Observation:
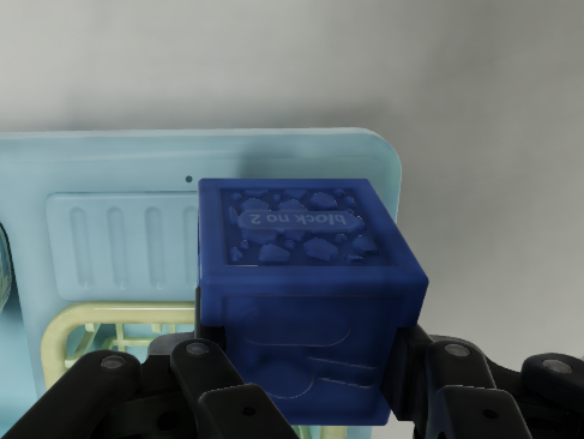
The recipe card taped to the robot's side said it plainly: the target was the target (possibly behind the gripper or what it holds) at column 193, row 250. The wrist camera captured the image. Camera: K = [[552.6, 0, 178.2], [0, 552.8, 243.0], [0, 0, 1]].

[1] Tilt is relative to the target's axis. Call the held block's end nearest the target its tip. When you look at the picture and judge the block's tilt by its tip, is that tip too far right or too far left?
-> The tip is too far left.

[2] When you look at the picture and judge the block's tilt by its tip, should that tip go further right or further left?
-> The tip should go further right.

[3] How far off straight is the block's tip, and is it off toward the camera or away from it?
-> 11°, toward the camera

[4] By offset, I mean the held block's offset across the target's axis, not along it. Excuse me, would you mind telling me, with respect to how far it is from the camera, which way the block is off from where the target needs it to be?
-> Too near the camera

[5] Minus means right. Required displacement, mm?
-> 31 mm

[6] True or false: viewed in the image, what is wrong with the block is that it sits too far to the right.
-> True

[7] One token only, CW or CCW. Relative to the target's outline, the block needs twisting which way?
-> CCW
